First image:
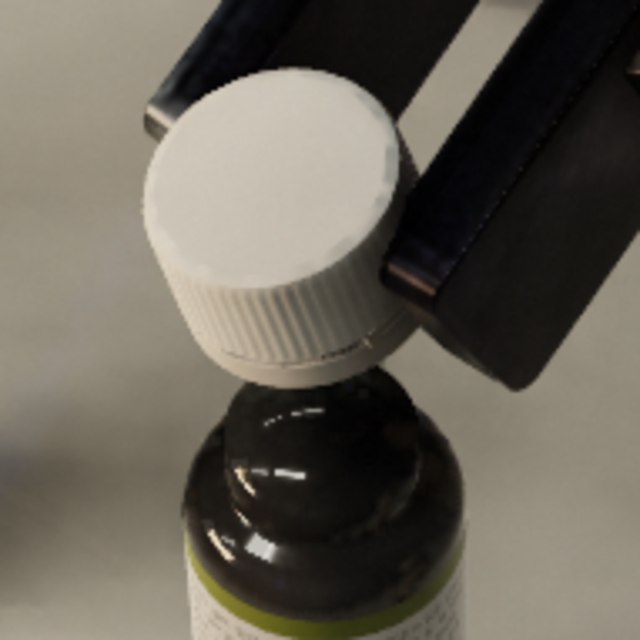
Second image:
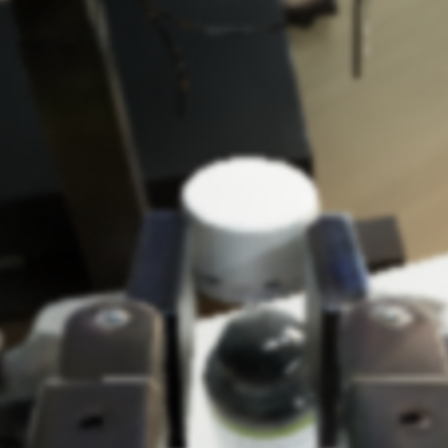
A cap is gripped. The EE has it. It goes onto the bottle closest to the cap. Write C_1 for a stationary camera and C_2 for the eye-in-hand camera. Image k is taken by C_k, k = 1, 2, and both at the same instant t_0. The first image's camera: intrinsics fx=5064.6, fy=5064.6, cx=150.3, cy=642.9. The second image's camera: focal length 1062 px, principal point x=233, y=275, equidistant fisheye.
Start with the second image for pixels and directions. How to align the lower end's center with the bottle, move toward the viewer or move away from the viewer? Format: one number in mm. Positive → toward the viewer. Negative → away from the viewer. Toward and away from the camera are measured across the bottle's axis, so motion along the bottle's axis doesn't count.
+0.3
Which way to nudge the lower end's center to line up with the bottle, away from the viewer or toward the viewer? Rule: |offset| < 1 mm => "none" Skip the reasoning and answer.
none
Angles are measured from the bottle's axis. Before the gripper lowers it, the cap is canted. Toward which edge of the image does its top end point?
Right
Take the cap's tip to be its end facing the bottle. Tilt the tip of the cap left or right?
Right
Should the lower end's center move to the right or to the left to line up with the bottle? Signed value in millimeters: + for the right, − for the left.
+0.3
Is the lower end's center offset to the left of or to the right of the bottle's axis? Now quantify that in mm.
Left, 0.3 mm
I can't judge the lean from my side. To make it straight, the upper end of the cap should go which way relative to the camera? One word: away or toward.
toward
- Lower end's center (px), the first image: x=314, y=274
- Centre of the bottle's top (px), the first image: x=321, y=429
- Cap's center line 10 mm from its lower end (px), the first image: x=282, y=203
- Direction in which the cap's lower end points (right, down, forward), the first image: [0.27, 0.49, 0.83]
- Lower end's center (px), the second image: x=248, y=263
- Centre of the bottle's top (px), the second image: x=262, y=342
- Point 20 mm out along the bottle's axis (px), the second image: x=251, y=268
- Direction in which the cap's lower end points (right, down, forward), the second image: [0.00, 0.79, 0.61]
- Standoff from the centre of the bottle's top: 20.9 mm
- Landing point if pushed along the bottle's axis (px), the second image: x=260, y=341
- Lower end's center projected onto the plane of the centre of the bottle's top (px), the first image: x=321, y=433
